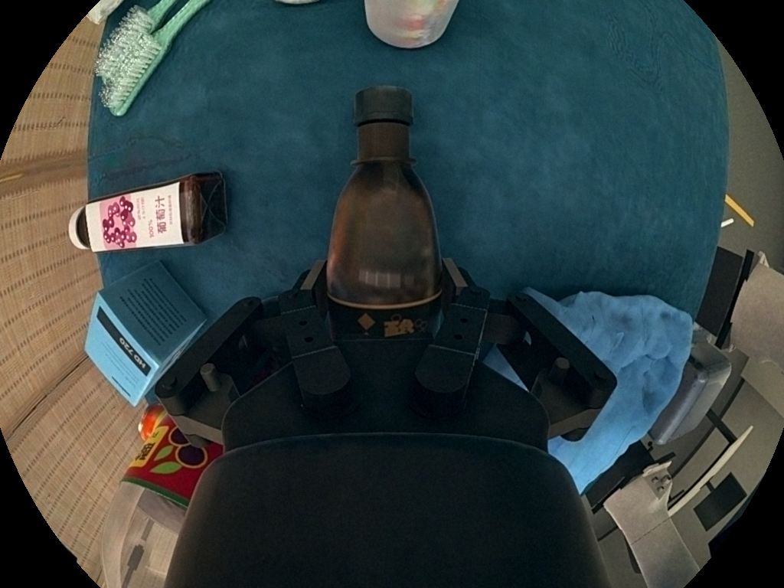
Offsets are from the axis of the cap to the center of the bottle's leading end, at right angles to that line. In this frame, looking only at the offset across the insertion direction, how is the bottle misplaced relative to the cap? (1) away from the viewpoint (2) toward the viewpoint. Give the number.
2

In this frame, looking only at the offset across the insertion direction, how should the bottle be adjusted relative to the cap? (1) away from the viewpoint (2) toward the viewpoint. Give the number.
1

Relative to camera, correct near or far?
Far

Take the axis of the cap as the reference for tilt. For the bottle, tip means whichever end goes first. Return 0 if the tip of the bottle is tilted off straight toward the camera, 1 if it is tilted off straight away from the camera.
1

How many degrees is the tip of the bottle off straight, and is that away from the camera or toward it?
4.0°, away from the camera

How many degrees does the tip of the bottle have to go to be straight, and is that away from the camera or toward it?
4.0°, toward the camera
